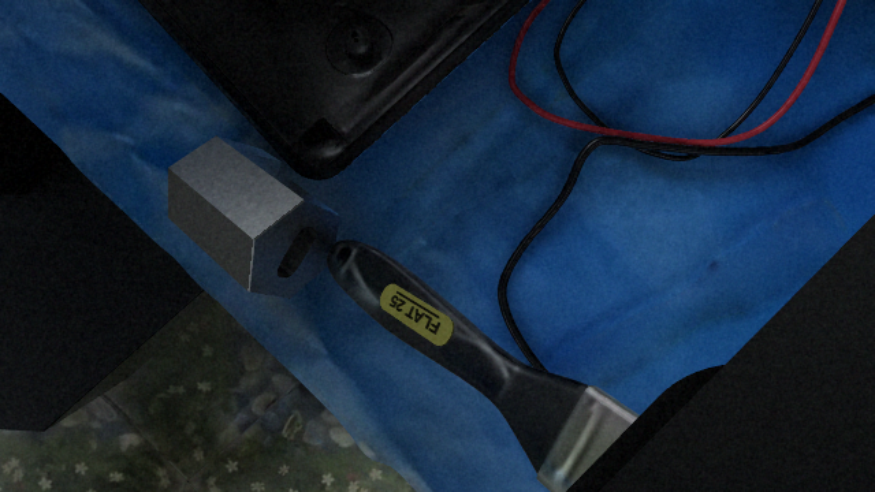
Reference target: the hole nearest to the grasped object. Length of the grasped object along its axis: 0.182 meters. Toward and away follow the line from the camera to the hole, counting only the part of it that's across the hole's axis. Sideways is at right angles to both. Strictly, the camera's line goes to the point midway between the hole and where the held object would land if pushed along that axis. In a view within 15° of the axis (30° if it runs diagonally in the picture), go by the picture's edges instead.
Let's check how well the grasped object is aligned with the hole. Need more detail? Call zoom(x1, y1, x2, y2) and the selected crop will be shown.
zoom(220, 140, 490, 410)
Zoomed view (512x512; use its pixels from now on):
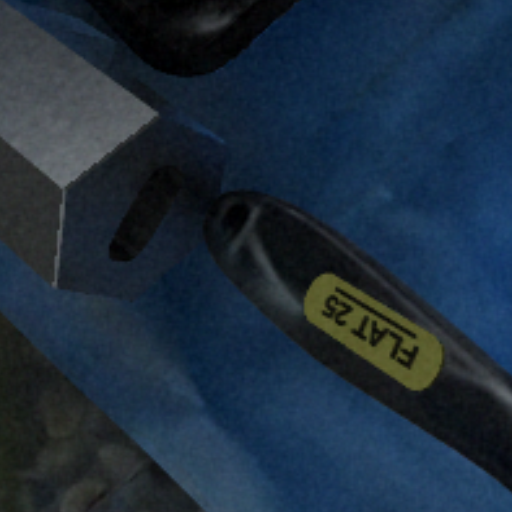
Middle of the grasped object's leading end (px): (214, 209)
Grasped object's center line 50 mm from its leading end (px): (362, 321)
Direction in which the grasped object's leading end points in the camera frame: [-0.64, -0.38, 0.67]
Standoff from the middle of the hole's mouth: 1 mm
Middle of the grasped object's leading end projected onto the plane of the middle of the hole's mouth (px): (210, 206)
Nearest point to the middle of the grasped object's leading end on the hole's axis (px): (150, 217)
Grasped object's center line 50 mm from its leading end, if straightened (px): (392, 345)
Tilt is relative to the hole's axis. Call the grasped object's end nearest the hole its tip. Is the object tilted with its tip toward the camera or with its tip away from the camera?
It's tilted 14.9° with its tip away from the camera.
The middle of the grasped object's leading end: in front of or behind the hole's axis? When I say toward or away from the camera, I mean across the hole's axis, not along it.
Behind
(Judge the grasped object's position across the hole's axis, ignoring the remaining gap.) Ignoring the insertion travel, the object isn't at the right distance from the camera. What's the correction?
Bring it closer to the camera.
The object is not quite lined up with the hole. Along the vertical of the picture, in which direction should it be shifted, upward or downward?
Downward
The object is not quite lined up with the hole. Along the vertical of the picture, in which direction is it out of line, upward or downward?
Upward
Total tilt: 14.9°
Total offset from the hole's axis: 17 mm
